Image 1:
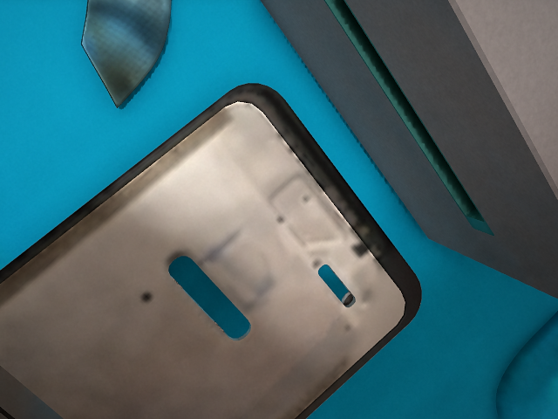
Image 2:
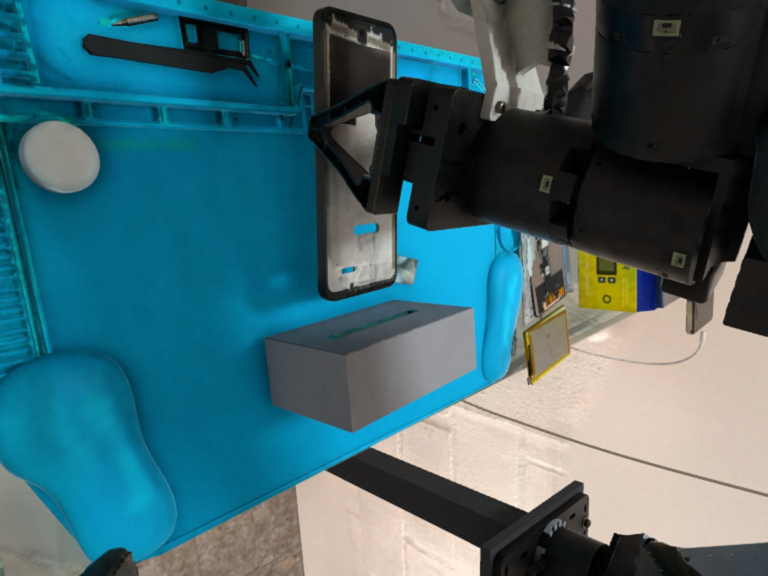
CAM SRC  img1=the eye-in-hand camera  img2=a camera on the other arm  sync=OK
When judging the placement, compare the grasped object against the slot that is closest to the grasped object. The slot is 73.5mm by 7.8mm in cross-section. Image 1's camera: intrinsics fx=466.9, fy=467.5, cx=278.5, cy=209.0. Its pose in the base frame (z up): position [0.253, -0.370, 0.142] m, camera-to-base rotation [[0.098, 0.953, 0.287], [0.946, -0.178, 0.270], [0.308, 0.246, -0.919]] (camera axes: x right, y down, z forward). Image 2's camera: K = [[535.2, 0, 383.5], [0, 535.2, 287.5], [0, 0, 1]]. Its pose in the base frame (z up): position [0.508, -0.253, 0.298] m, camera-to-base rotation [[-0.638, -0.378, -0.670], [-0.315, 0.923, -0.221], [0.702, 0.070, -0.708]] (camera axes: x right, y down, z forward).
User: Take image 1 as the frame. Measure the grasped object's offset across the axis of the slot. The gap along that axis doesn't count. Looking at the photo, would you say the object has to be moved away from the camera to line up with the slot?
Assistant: No

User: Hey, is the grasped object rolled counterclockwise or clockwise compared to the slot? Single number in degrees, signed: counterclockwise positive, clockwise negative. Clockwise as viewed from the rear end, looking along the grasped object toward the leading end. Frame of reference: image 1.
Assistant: 5

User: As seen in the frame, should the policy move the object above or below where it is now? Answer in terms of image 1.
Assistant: Above

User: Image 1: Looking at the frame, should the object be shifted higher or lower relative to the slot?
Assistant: Higher

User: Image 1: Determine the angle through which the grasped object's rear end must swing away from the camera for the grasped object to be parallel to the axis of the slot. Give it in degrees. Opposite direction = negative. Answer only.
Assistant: 4

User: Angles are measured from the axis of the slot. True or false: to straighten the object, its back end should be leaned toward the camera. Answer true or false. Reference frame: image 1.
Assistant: false
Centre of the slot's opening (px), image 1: [402, 106]
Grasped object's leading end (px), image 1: [349, 191]
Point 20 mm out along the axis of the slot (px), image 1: [339, 162]
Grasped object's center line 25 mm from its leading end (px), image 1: [272, 259]
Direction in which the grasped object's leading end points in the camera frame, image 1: [0.75, -0.65, 0.14]
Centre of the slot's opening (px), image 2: [376, 322]
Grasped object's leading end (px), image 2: [360, 293]
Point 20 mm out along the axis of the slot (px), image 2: [374, 293]
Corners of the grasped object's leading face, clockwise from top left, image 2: [322, 301], [385, 285], [393, 286], [331, 302]
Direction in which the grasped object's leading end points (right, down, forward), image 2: [0.01, 0.98, 0.19]
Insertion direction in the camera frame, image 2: [0.08, 0.98, 0.17]
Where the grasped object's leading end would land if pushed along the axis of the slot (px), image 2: [363, 325]
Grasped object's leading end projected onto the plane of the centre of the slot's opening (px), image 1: [412, 134]
